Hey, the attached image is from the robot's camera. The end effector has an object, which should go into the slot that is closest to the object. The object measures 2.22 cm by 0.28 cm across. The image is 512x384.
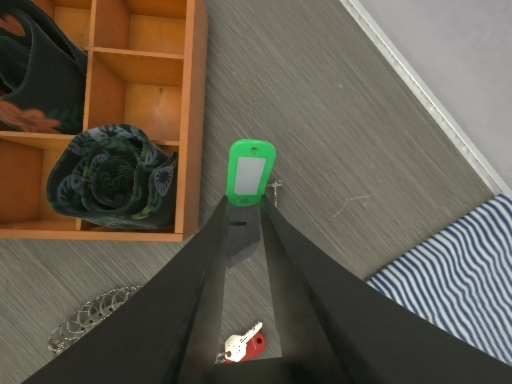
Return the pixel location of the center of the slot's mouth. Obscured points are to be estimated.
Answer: (232, 223)
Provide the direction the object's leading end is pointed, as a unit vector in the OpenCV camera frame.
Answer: [-0.17, 0.63, 0.76]
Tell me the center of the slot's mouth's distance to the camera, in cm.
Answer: 13.8 cm
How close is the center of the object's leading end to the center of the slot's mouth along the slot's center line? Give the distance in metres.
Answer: 0.026 m
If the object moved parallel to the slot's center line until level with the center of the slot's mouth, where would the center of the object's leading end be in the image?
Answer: (239, 223)
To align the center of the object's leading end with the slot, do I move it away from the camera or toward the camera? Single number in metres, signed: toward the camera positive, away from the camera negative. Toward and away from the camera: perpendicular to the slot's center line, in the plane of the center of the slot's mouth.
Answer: 0.001
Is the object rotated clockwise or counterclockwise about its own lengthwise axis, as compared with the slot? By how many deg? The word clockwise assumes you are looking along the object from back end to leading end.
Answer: Counterclockwise, 2 degrees
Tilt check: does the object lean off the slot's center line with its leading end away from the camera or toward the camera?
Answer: Toward
